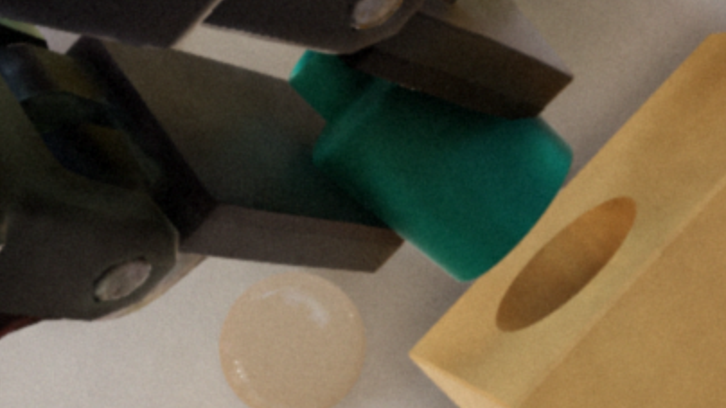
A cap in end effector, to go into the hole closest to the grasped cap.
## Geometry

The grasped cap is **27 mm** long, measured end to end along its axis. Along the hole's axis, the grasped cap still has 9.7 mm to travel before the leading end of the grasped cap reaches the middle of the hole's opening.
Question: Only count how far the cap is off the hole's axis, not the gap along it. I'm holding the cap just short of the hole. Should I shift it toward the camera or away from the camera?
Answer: I should shift it away from the camera.

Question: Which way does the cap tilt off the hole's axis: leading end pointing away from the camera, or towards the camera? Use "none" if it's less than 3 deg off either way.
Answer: none

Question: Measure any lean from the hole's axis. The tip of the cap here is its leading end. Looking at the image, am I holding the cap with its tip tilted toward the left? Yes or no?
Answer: No

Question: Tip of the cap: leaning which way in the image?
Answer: Right
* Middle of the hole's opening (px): [565, 263]
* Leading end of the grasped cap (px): [517, 215]
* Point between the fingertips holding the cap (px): [419, 108]
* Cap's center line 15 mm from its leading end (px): [411, 121]
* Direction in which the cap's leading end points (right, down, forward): [0.73, 0.62, 0.27]
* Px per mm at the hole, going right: 9.2
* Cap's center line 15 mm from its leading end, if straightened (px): [421, 111]
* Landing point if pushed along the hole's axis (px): [576, 279]
